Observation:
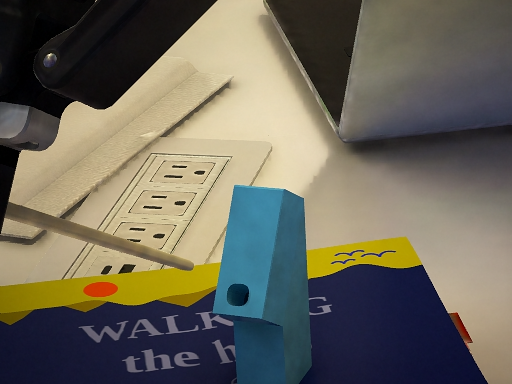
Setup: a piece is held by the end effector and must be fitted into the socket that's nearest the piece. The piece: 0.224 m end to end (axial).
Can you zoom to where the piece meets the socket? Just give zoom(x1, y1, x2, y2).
zoom(130, 230, 280, 380)
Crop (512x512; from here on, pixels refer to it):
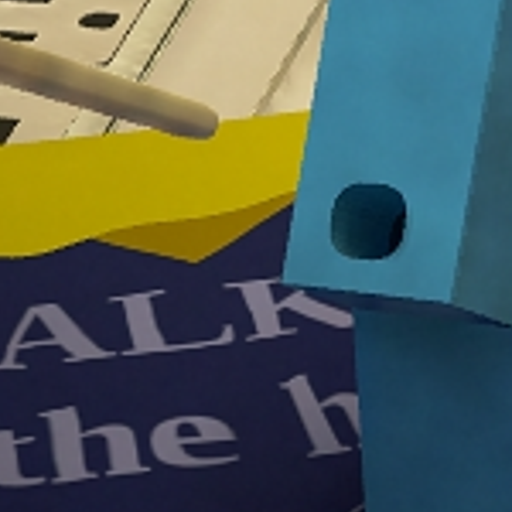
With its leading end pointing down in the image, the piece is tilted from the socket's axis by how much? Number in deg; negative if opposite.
-1.8
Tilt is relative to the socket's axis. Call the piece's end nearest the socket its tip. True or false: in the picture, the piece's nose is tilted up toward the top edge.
True
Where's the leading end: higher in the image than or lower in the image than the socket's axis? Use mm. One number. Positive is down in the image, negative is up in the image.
-3.5
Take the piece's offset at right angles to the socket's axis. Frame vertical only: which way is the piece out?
Toward the top
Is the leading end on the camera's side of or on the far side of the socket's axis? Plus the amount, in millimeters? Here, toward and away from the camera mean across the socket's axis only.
far side, 6.8 mm
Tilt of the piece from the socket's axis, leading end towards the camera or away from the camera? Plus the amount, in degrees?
towards, 0.1°
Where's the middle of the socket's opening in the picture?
(368, 221)
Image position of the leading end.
(205, 123)
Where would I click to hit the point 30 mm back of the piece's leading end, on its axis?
(53, 77)
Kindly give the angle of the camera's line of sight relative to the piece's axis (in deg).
30.4°
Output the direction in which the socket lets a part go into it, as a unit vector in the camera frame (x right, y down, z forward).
[0.44, 0.21, 0.87]
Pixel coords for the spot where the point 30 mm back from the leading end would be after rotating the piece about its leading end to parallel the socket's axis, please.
(56, 68)
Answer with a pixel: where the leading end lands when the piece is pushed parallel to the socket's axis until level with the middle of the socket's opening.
(325, 168)
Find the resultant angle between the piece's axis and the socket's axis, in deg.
1.8°
